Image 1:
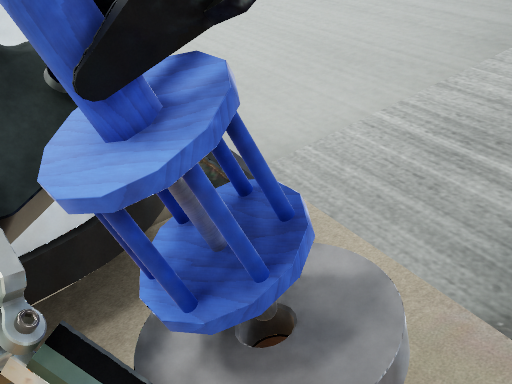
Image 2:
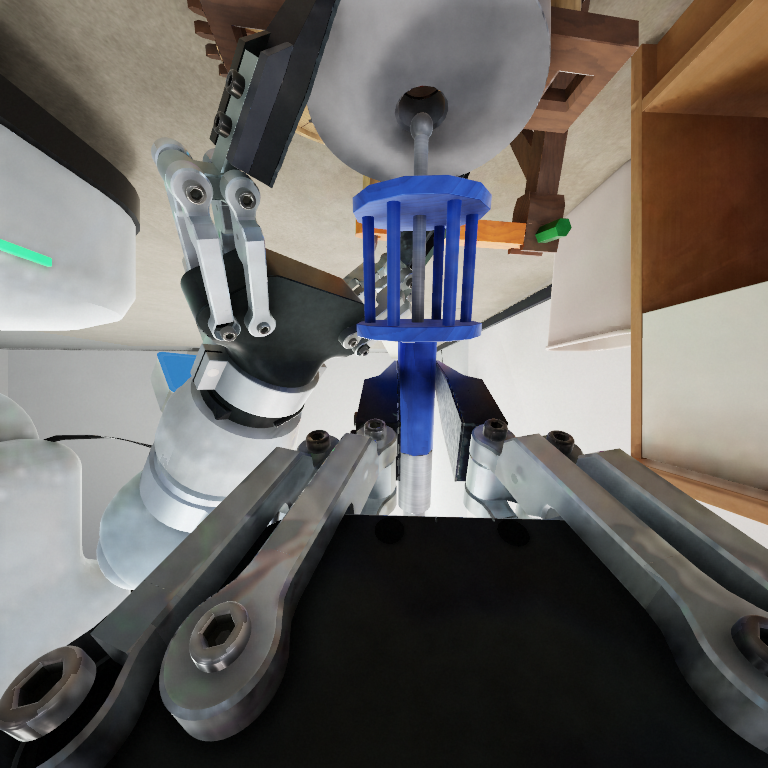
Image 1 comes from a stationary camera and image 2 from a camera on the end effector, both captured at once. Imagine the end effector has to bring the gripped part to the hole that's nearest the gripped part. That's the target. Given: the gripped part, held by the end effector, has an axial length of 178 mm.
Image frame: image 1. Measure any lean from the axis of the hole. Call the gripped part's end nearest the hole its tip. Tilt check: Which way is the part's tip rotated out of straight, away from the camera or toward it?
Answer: The tip is rotated 7° away from the camera.

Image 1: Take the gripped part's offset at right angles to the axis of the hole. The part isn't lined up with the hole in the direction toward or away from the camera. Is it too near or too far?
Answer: Too far

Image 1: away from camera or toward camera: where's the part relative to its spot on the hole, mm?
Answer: away from camera, 0.8 mm

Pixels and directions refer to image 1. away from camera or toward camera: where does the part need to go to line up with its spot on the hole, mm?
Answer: toward camera, 0.8 mm

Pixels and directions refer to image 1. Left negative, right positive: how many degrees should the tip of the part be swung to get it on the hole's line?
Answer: -14°

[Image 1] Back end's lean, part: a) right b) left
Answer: b

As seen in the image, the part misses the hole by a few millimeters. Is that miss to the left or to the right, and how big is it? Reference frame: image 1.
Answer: To the right, 1.8 mm

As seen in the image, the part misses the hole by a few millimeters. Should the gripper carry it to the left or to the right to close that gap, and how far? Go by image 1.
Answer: To the left, 1.8 mm
